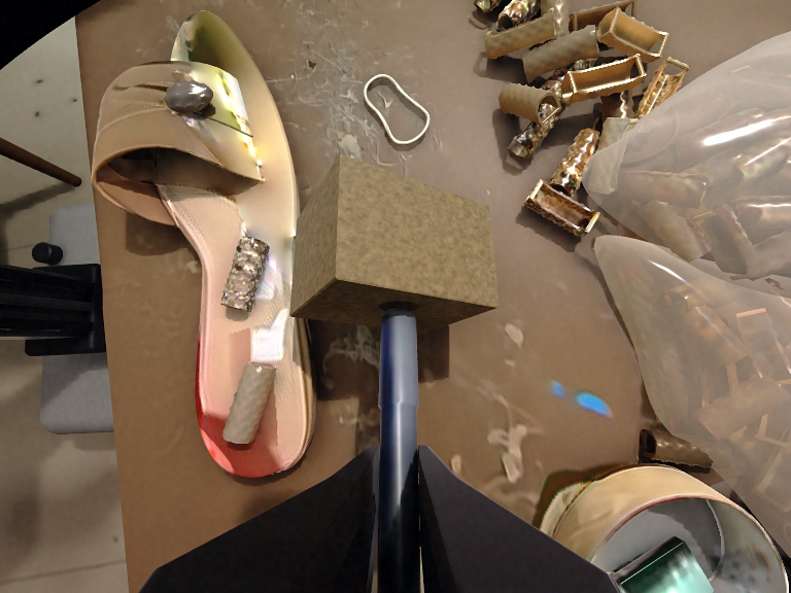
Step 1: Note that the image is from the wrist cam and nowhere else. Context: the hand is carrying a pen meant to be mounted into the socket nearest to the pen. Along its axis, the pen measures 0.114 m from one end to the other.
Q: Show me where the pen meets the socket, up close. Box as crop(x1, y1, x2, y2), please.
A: crop(340, 280, 530, 470)
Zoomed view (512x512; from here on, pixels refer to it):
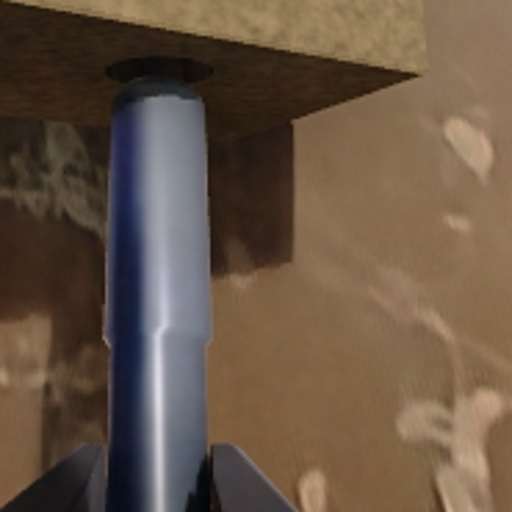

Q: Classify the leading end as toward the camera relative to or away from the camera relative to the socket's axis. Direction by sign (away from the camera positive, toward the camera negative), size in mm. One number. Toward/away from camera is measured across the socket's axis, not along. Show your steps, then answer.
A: Leading end at x=158, y=91, socket at x=159, y=72
Gap along the axis ≈ 1.7 mm
Pushed straight in, it lands at x=157, y=79
Its miss has a component of 7.6 px away from the camera
Scale that way ≈ 2.03 px/mm
Offset = 7.6 / 2.03 = 3.7 mm
So: 3.7

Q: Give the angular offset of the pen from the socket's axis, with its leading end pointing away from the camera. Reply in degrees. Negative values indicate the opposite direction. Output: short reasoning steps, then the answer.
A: If it were straight, the pen would be seen about 75° from end-on
It's seen about 61° from end-on
Its back end leans 75 - 61 = 14° toward the camera, so its leading end points away from the camera
So: 14

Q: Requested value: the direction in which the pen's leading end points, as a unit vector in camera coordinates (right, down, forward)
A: [0.00, -0.85, 0.52]

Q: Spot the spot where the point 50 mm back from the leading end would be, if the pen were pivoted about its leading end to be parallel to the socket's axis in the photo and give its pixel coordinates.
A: x=164, y=479
